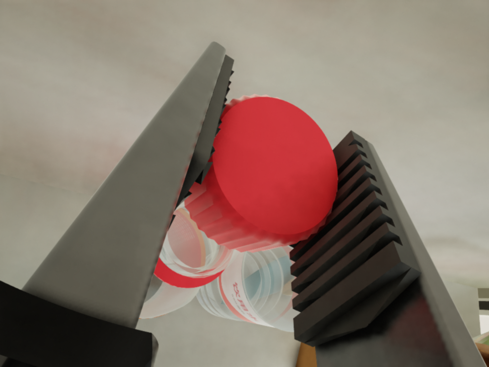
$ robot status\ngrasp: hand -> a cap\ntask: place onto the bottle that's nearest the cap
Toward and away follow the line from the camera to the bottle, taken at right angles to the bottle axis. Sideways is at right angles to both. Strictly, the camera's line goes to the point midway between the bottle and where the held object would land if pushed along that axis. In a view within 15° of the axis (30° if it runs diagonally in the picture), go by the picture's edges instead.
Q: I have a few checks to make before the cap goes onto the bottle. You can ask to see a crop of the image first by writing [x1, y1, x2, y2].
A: [80, 70, 340, 330]
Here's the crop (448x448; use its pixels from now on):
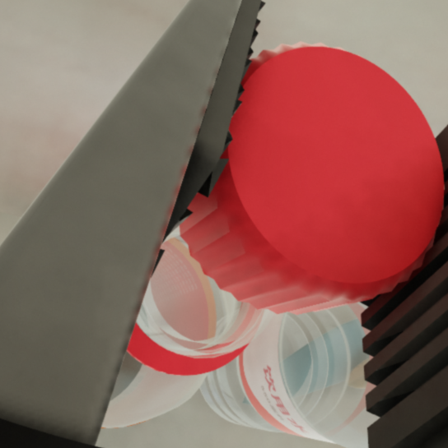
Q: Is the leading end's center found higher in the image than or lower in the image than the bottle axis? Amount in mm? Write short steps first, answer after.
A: Leading end at (280, 198), bottle at (214, 277)
Gap along the axis ≈ 30.3 mm
Pushed straight on, it lands at (206, 242)
Its miss has a component of 35.0 px toward the top of the picture
Scale that way ≈ 5.8 px/mm
Offset = 35.0 / 5.8 = 6.0 mm
So: higher, 6.0 mm
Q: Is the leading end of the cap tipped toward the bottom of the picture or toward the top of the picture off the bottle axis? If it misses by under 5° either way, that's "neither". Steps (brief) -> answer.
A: Leading end at (280, 198)
10 mm back along its center line: (317, 176)
If it were straight, that would be at (317, 177)
The difference has a component of 0.9 px toward the top of the picture
At about 8.5 px/mm, that's 0.9 / 8.5 = 0.1 mm
Its rear end leans asin(0.1 / 10) = 1° that way, so its leading end points toward the bottom of the picture
So: neither
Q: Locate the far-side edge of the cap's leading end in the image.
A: (363, 159)
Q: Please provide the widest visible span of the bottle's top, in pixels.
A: 148 px
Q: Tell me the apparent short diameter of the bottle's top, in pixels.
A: 138 px
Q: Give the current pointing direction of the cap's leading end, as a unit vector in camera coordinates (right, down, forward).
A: [-0.43, 0.27, 0.86]
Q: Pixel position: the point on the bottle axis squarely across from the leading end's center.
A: (292, 244)
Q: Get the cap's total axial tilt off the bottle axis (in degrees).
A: 1°
